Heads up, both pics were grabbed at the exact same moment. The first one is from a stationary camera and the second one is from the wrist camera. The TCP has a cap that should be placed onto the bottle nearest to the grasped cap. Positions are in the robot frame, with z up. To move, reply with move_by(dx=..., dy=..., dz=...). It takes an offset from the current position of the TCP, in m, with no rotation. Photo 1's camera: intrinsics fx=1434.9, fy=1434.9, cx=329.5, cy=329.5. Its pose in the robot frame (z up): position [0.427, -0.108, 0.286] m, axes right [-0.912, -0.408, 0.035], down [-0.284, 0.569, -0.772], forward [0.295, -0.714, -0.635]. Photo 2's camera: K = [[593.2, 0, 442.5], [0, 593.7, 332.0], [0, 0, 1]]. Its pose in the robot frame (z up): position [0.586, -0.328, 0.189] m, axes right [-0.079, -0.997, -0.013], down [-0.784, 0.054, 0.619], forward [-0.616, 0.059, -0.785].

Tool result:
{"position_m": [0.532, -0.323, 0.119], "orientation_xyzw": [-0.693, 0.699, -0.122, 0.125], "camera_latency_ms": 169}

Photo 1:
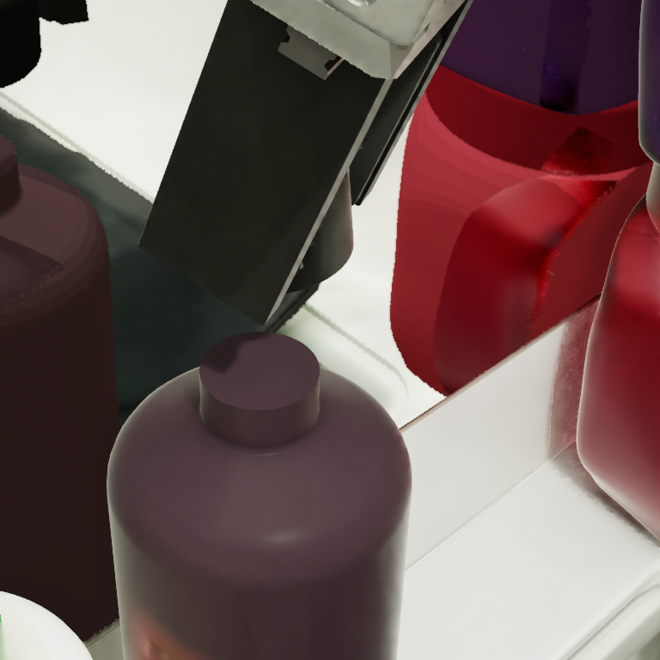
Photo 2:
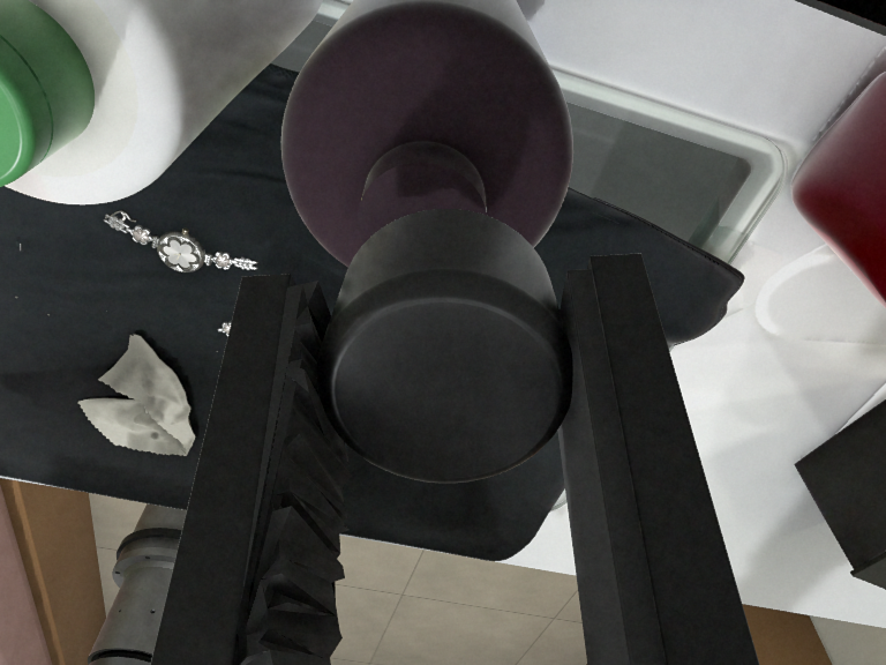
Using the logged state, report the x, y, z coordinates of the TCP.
[0.532, -0.323, 0.119]

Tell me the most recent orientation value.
[-0.693, 0.699, -0.122, 0.125]

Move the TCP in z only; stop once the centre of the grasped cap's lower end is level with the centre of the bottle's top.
move_by(dx=0.000, dy=0.000, dz=-0.029)
